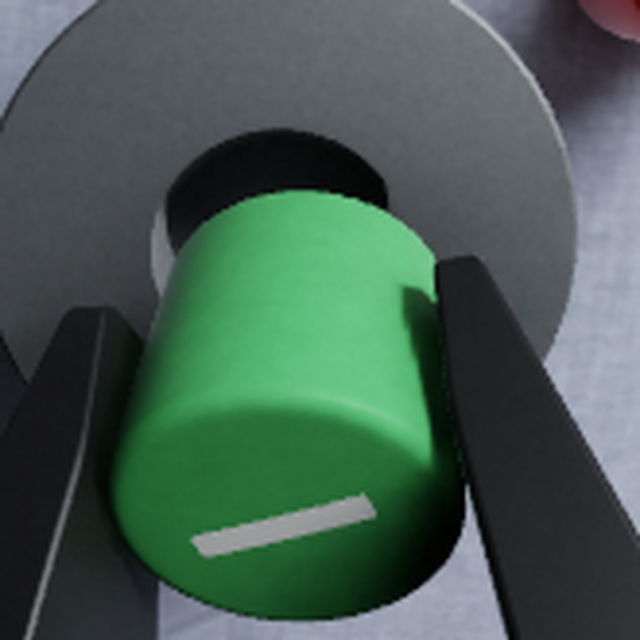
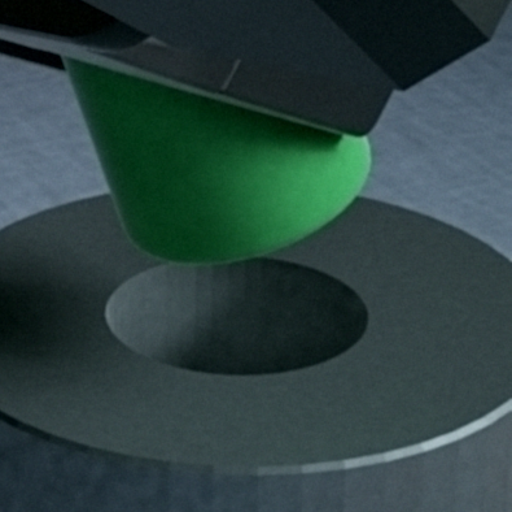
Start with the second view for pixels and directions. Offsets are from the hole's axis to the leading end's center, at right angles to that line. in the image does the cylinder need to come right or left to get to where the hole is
left
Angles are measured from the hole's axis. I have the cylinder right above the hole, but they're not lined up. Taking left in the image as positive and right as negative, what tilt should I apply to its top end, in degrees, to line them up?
-17°
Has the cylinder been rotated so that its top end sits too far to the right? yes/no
no
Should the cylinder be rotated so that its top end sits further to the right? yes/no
yes
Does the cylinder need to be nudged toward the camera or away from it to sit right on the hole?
Away from it
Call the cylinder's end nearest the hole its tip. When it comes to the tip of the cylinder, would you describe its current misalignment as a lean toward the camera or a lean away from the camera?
Away
